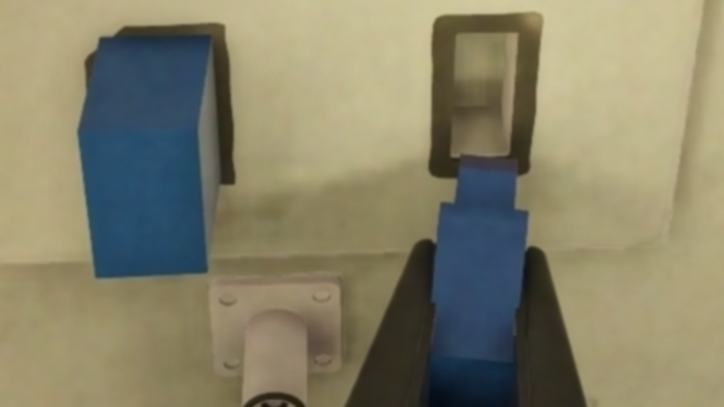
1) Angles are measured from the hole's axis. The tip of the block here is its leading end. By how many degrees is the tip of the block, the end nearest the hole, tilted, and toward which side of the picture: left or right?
9° to the right
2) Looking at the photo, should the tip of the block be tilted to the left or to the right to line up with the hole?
To the left.
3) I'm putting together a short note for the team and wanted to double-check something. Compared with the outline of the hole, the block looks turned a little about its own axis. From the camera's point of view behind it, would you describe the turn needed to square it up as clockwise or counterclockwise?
Counterclockwise
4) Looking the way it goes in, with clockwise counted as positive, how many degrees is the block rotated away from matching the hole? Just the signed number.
+2
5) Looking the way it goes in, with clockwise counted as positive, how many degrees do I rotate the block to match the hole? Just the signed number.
-2
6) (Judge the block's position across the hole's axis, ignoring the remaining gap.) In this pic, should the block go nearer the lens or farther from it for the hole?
Nearer
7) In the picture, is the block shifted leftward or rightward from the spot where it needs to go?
It's shifted leftward.
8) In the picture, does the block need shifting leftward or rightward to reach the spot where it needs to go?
It needs shifting rightward.
